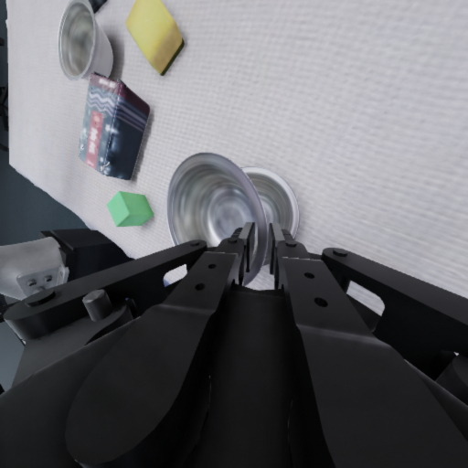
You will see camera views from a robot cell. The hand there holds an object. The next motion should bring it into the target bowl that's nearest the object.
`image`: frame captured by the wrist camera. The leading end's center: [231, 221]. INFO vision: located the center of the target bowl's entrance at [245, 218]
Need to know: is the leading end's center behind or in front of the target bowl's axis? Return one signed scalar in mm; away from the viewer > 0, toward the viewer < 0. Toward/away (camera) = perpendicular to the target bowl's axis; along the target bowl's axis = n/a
12

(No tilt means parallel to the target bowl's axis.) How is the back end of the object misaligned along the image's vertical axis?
Tilted down

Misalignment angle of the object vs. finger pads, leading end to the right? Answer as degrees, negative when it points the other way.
24

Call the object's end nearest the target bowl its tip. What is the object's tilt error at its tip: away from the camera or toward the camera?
The tip is off by 16° toward the camera.
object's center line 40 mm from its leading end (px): [207, 227]
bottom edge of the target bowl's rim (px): [246, 262]
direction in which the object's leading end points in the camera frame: [0.59, -0.24, 0.77]
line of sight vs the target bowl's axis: 17°
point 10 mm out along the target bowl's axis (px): [242, 218]
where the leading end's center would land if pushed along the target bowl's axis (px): [236, 220]
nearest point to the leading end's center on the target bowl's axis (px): [240, 218]
